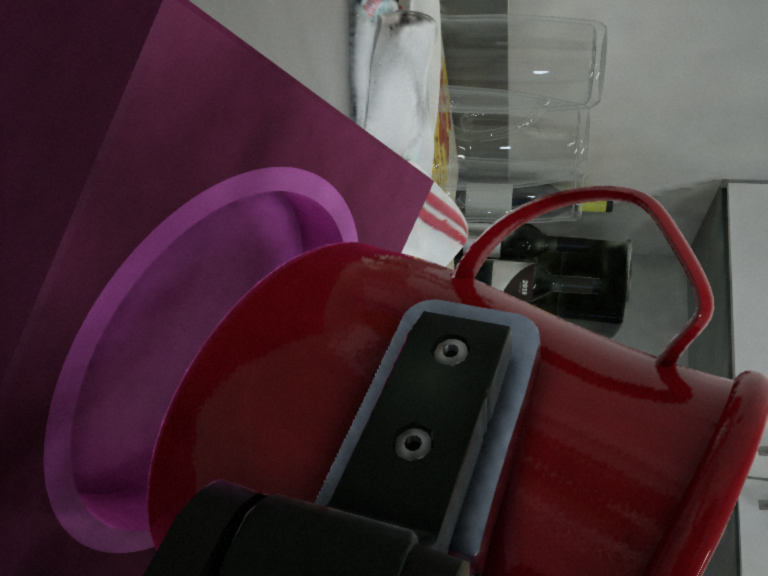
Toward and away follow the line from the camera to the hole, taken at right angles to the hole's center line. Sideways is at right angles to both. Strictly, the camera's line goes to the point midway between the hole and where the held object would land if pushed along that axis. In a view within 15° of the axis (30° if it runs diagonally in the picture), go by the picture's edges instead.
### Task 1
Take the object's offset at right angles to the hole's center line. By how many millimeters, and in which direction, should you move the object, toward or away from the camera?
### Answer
1.8 mm toward the camera

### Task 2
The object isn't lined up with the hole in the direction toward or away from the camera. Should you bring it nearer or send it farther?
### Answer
Nearer

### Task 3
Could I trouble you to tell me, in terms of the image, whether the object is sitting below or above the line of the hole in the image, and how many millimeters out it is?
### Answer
Below, 1.0 mm

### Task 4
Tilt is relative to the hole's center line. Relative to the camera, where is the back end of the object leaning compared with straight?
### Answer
Toward the camera
